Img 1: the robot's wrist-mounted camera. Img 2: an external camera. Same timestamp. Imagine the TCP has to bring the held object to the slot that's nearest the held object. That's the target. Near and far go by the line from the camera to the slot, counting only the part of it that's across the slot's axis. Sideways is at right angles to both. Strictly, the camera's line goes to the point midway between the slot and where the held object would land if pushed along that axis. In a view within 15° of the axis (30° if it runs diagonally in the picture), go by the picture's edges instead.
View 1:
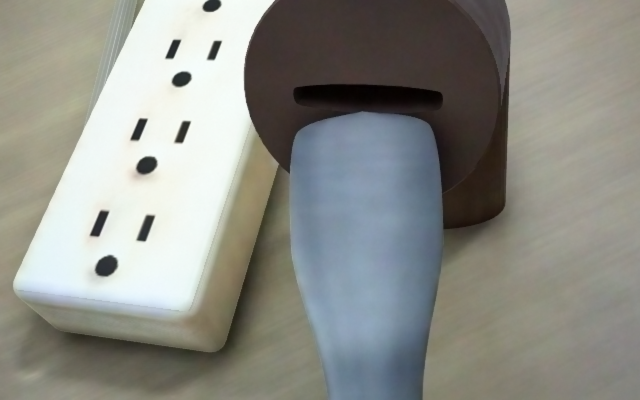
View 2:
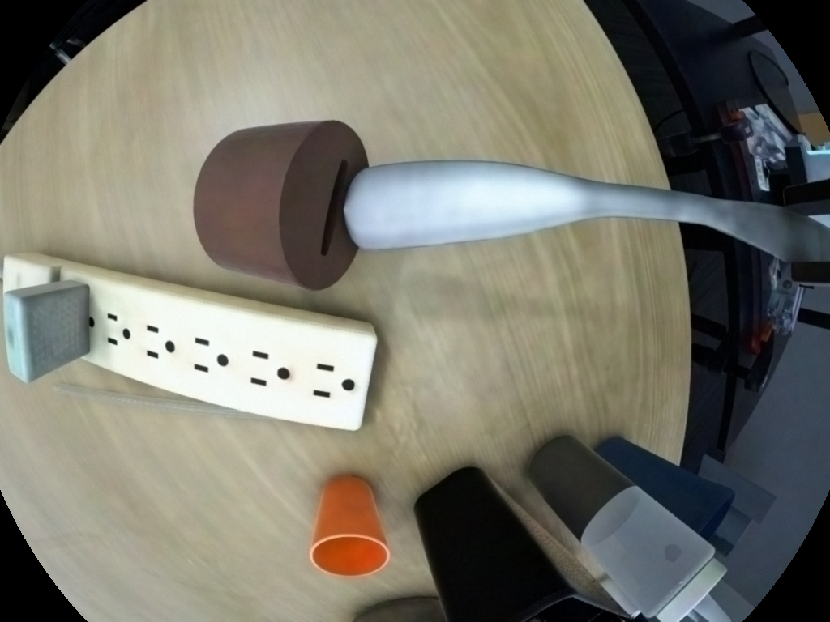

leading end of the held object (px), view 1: (363, 115)
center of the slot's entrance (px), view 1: (366, 99)
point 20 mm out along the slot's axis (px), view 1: (338, 154)
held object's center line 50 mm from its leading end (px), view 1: (366, 316)
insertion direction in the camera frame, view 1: [0.26, -0.52, 0.81]
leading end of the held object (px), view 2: (344, 209)
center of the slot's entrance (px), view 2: (334, 206)
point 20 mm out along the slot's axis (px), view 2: (408, 216)
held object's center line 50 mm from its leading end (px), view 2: (544, 202)
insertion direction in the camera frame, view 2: [-0.95, -0.22, 0.21]
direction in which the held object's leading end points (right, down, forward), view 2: [-0.98, -0.01, 0.20]
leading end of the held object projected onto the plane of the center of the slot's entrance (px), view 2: (338, 209)
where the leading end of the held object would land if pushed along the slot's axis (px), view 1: (366, 110)
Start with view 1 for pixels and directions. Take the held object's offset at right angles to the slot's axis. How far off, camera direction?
1.9 mm too far from the camera.
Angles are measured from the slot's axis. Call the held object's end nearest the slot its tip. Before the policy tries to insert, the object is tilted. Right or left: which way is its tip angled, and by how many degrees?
Left, 12 degrees
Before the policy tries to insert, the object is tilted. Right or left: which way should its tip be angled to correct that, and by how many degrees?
Right, 12 degrees
